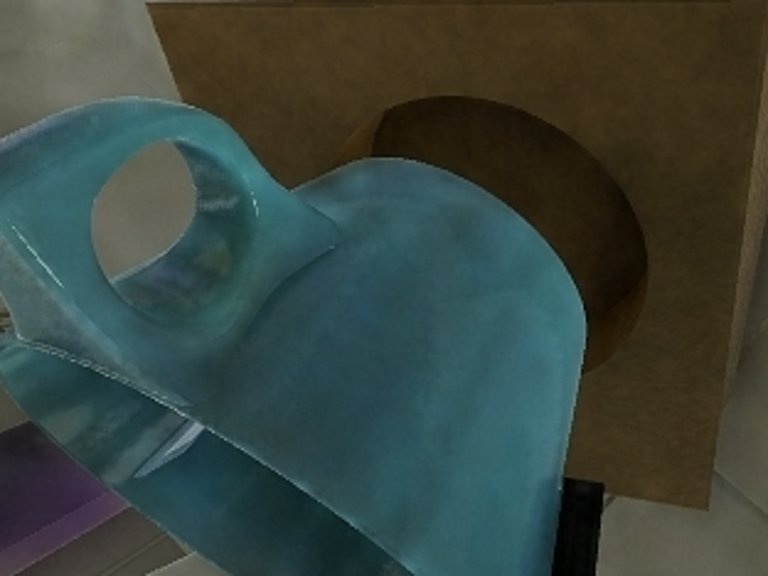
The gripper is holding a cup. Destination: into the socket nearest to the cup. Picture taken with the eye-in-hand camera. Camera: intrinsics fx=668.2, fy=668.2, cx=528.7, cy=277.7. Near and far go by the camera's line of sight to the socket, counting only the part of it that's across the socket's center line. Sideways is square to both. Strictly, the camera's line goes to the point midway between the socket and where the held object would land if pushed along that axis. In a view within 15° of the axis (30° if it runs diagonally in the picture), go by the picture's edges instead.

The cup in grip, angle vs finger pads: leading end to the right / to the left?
Right
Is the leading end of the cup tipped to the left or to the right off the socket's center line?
Right
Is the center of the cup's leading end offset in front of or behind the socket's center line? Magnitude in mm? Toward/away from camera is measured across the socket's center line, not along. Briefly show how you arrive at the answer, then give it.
Leading end at [448, 282], socket at [477, 262]
Gap along the axis ≈ 12.2 mm
Pushed straight in, it lands at [466, 253]
Its miss has a component of 1.9 px toward the viewer
Scale that way ≈ 3.28 px/mm
Offset = 1.9 / 3.28 = 0.6 mm
Final answer: In front, 0.6 mm
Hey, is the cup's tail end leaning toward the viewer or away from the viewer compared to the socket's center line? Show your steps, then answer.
If it were straight, the cup would be seen about 42° from end-on
It's seen about 56° from end-on
Its tail end leans 56 - 42 = 14° away from the viewer, so its leading end points toward the viewer
Final answer: Away
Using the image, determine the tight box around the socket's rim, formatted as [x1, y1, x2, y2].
[322, 95, 648, 387]
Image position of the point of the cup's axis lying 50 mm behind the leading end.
[307, 472]
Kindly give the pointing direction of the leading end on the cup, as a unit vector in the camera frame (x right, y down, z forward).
[0.42, -0.66, 0.62]
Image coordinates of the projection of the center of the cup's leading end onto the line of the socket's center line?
[460, 292]
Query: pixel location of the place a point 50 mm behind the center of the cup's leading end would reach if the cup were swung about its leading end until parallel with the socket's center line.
[339, 457]
